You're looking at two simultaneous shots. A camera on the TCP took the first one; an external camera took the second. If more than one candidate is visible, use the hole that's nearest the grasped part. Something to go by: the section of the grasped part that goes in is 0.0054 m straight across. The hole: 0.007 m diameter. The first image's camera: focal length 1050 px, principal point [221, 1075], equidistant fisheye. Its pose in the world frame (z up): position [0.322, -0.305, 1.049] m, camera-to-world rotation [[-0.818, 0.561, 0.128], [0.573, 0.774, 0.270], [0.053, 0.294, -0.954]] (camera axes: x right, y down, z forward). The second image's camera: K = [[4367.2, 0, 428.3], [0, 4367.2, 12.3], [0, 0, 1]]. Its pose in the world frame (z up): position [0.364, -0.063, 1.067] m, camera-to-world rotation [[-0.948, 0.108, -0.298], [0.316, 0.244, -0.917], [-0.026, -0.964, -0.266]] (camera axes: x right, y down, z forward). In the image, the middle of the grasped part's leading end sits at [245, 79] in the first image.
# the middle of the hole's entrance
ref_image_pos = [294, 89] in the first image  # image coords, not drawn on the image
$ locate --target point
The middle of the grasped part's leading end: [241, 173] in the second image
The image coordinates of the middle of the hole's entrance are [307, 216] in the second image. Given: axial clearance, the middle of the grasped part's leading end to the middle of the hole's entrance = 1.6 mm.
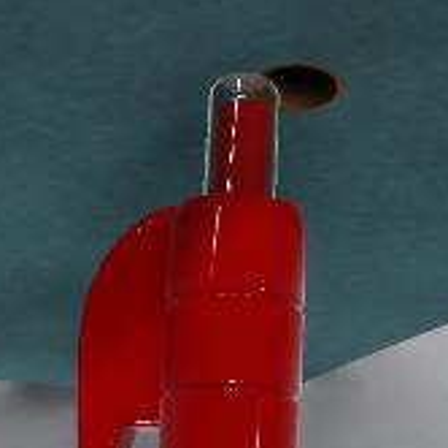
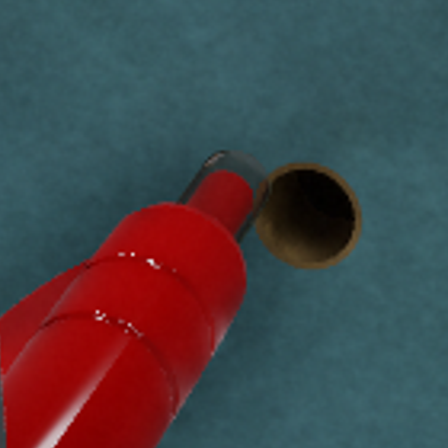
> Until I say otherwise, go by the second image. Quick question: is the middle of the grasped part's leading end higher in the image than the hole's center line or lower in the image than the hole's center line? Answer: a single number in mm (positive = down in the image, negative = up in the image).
-3
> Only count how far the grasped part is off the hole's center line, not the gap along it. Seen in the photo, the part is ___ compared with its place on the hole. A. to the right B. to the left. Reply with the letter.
B
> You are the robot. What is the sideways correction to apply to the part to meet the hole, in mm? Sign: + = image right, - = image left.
+4 mm
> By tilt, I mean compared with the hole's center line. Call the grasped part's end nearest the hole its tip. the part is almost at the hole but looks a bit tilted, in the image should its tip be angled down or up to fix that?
its tip should be angled down.
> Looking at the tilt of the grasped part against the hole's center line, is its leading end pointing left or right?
Right
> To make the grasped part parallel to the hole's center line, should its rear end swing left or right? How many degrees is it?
Right, 4 degrees
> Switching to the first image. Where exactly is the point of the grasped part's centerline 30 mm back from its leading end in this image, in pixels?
[229, 424]
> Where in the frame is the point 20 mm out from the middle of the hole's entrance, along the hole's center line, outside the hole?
[311, 286]
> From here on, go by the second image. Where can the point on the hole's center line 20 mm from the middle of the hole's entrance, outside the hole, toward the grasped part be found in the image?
[228, 308]
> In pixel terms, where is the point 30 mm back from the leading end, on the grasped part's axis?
[87, 403]
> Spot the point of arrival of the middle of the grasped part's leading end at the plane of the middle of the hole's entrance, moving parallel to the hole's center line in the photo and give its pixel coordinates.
[247, 167]
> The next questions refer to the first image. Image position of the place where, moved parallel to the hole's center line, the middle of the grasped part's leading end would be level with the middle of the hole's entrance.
[244, 65]
